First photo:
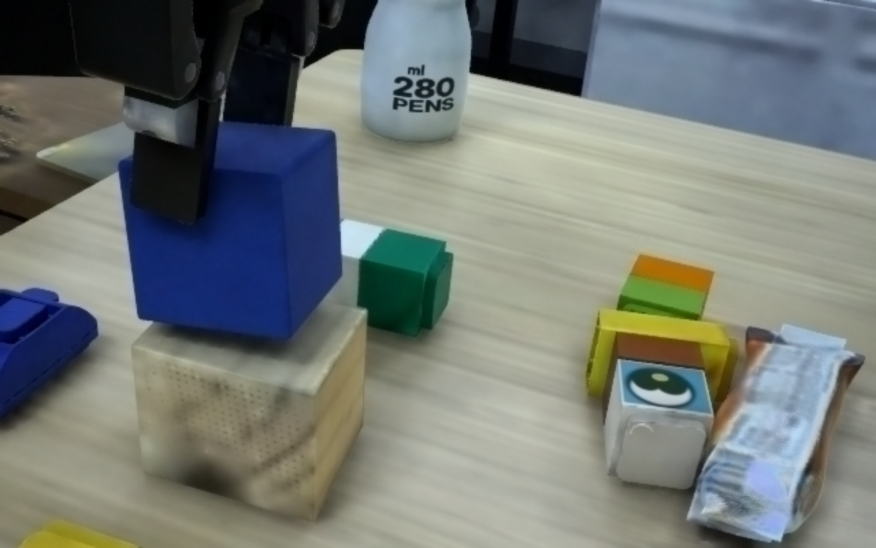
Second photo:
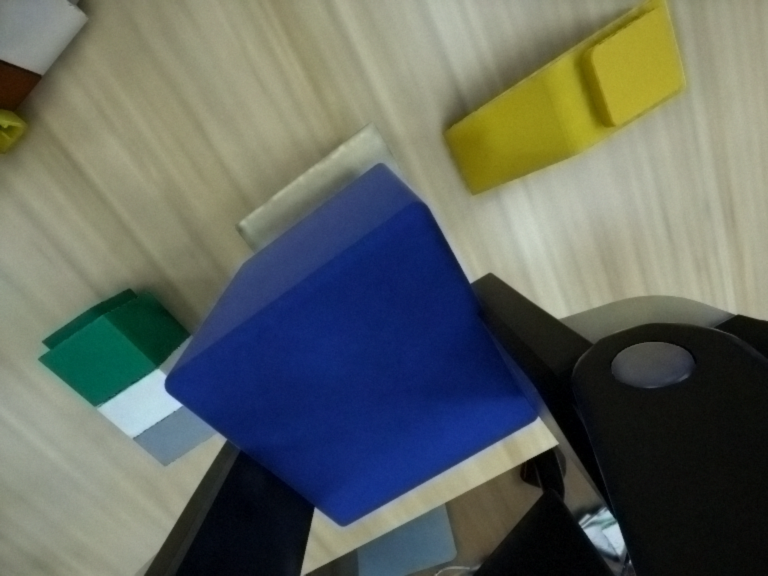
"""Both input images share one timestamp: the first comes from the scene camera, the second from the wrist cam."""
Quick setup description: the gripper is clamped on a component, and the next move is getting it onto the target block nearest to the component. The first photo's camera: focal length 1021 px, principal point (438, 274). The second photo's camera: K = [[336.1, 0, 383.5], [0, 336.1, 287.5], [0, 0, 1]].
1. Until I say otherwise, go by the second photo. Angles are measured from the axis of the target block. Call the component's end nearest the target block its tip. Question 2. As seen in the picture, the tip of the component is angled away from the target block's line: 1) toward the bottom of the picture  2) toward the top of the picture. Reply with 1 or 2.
2
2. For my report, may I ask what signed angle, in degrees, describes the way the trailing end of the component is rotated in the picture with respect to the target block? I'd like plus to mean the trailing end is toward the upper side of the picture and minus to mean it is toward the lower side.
-8°
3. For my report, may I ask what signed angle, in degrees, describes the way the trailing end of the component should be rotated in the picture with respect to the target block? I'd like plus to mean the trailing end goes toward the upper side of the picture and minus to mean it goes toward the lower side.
+8°
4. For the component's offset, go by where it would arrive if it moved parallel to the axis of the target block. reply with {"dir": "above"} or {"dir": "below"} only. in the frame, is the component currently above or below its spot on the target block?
{"dir": "below"}
